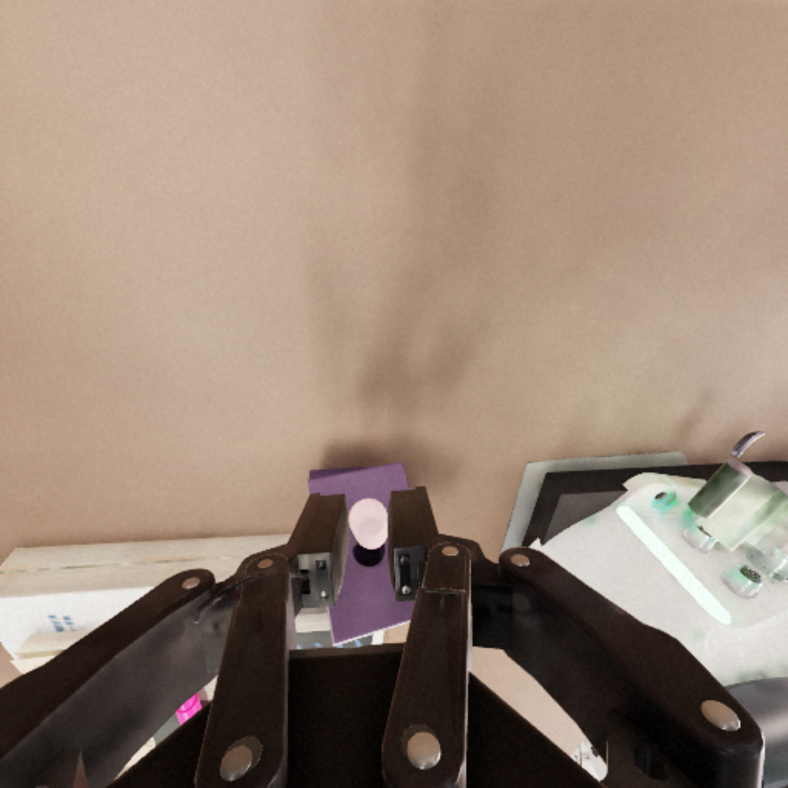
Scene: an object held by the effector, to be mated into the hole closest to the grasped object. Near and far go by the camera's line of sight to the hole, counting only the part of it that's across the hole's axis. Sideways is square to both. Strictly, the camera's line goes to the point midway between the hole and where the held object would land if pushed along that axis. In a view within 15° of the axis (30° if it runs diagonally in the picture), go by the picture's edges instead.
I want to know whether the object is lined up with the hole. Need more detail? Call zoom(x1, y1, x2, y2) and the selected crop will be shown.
zoom(310, 460, 470, 620)
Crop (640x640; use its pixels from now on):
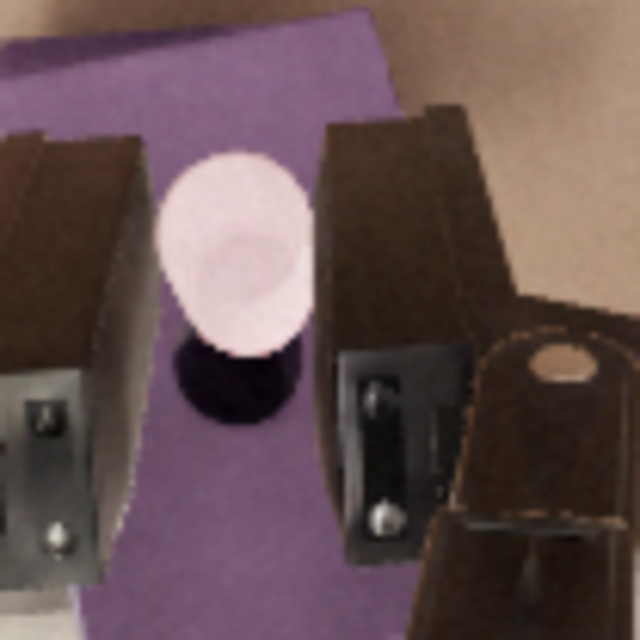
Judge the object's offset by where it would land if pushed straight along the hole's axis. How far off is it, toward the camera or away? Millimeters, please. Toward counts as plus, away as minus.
-2.5 mm
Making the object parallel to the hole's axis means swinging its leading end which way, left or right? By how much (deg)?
Left, 5.9°
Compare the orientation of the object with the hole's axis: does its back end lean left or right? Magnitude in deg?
Left, 5.9°
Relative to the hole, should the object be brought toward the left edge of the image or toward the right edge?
It should be brought toward the right edge.
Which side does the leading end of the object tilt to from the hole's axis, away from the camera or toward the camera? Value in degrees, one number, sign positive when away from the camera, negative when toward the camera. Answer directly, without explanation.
9.4
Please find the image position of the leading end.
(249, 285)
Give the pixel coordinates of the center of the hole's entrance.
(238, 356)
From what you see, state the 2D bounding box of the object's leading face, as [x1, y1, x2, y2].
[183, 218, 315, 355]
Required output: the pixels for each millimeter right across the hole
8.0
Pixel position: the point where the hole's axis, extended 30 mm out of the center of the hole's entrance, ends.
(268, 288)
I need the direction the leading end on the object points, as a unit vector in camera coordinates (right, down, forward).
[0.00, 0.48, 0.88]
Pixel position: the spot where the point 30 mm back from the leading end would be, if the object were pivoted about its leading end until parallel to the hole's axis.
(282, 200)
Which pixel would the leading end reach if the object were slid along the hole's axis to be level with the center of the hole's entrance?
(231, 330)
